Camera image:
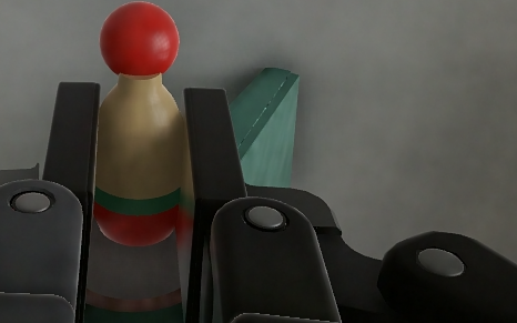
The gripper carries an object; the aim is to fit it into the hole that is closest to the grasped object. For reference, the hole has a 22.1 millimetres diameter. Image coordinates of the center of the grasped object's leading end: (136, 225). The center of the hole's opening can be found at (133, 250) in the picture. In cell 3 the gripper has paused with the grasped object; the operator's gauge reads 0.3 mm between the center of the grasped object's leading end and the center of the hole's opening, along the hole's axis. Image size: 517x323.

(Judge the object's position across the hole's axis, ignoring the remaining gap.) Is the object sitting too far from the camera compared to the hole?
Yes
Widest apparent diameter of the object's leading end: 80 px
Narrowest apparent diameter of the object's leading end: 50 px
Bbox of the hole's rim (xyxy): [63, 208, 203, 299]
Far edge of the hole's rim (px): (133, 208)
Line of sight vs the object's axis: 52.2 degrees
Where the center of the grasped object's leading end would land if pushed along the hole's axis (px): (136, 226)
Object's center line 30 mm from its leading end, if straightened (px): (135, 63)
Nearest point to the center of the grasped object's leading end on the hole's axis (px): (133, 249)
